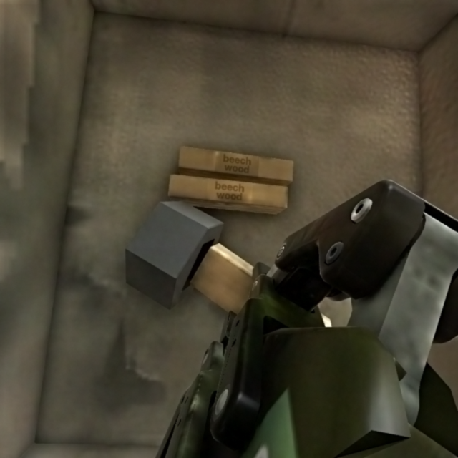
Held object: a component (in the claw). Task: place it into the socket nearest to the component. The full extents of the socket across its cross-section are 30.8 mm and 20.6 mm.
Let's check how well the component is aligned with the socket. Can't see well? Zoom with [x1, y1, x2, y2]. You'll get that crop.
[170, 200, 270, 300]
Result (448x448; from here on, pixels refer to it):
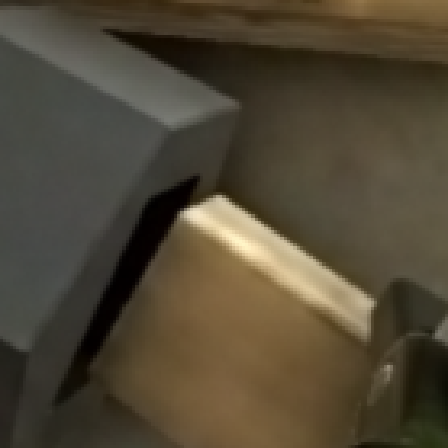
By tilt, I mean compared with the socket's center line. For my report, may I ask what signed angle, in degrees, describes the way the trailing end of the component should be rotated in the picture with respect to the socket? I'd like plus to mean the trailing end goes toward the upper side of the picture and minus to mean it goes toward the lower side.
+4°
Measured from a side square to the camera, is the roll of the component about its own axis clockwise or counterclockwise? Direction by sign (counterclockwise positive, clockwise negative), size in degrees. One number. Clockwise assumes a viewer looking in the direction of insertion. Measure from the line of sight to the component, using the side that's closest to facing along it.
+21
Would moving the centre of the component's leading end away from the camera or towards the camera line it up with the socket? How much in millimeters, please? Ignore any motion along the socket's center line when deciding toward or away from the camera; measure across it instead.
0 mm
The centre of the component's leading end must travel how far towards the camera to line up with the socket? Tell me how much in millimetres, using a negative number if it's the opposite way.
0
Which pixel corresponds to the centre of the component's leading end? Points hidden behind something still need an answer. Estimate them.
(152,281)
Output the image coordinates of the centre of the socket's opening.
(127,289)
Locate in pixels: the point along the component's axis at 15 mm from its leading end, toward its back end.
(250,347)
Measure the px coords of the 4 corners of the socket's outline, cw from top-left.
(148,197), (202,172), (109,366), (45,416)
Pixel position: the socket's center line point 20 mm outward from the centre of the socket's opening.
(264,367)
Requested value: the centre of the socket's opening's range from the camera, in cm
15.8 cm
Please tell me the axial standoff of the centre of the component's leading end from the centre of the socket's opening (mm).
2
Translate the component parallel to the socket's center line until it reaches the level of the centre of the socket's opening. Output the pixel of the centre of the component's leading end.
(137,273)
